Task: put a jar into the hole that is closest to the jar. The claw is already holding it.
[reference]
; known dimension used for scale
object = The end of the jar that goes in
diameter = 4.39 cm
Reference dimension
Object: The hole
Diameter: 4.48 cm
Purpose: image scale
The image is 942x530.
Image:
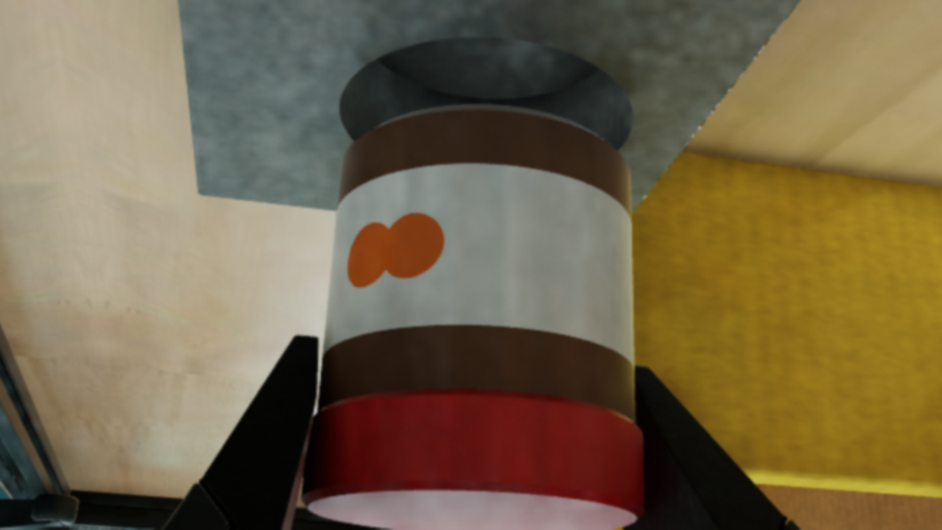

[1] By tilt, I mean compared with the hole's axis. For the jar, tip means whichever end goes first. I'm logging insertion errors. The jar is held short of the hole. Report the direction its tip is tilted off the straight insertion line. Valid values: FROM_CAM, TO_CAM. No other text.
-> TO_CAM

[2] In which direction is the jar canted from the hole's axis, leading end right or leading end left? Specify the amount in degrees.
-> left, 0.1°

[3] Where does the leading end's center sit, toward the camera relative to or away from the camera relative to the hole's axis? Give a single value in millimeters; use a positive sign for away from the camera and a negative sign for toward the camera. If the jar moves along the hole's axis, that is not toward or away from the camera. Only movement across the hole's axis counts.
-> +2.9

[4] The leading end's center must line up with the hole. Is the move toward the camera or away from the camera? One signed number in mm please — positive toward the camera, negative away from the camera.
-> +2.9

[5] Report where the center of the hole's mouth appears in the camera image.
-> (486, 122)

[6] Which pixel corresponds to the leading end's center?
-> (486, 168)

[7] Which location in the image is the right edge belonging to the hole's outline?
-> (631, 128)

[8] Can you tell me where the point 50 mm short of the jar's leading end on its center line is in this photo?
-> (473, 500)

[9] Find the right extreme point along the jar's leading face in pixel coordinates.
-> (625, 174)

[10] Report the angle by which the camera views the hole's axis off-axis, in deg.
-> 59.7°

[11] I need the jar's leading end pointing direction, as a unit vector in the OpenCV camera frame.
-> [0.03, -0.93, 0.38]

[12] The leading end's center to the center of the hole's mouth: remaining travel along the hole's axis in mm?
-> 6.5 mm

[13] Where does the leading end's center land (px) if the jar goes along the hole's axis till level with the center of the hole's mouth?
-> (487, 131)
